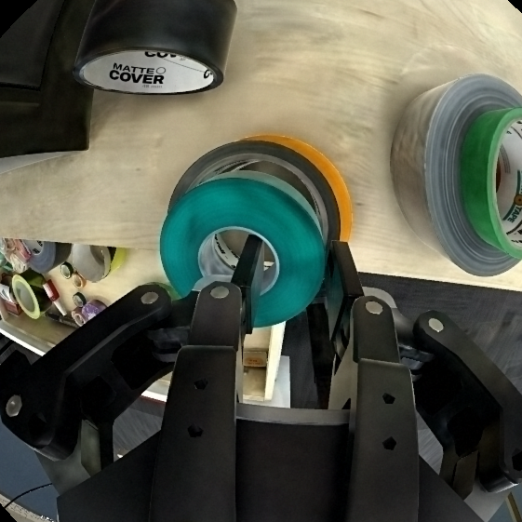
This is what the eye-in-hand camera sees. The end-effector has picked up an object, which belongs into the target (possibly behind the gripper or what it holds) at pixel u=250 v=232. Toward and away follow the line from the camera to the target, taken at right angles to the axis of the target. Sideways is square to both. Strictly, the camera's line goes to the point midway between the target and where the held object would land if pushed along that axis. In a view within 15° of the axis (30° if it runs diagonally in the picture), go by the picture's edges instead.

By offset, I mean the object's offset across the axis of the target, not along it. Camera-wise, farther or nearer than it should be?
Farther
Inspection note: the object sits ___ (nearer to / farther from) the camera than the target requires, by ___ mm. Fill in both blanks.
Farther from, 3.7 mm
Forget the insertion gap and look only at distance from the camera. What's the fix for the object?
Move it toward the camera.
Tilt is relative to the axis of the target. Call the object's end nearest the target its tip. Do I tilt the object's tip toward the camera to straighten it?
No.
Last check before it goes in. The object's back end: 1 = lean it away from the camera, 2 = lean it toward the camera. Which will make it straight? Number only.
2
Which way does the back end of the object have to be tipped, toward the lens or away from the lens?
Toward the lens
